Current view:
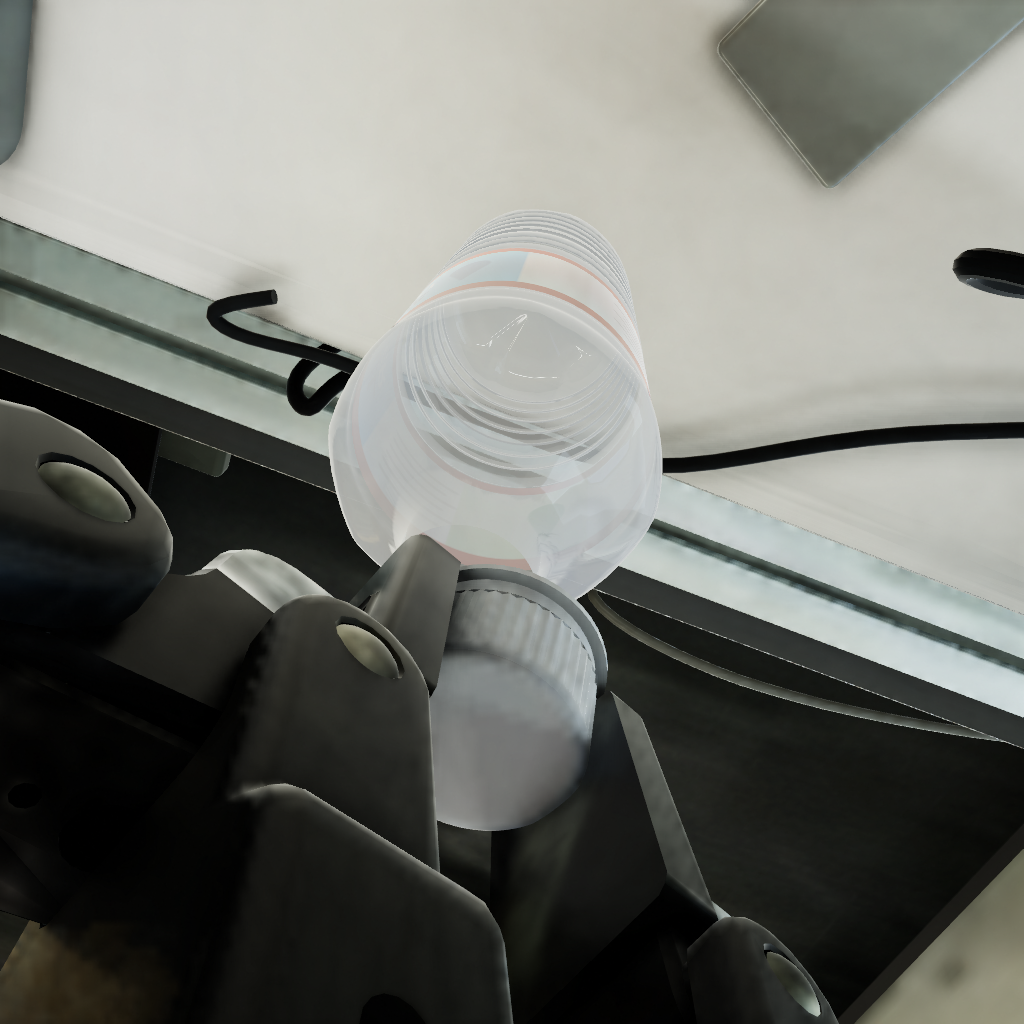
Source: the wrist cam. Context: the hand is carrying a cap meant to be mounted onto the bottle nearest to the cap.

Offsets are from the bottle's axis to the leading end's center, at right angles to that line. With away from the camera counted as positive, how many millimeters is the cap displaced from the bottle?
-4.4 mm
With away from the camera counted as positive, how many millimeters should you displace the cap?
4.4 mm
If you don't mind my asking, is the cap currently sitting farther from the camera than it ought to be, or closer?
closer
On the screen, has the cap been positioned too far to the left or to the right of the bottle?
It has been positioned too far to the right.
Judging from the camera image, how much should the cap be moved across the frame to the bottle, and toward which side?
6.6 mm toward the left
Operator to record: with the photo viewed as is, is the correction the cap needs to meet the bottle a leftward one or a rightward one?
Leftward
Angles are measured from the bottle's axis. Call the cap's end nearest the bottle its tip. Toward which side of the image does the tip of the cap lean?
Right
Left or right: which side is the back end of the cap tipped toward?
Left
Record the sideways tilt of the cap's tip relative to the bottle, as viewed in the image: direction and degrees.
Right, 5°
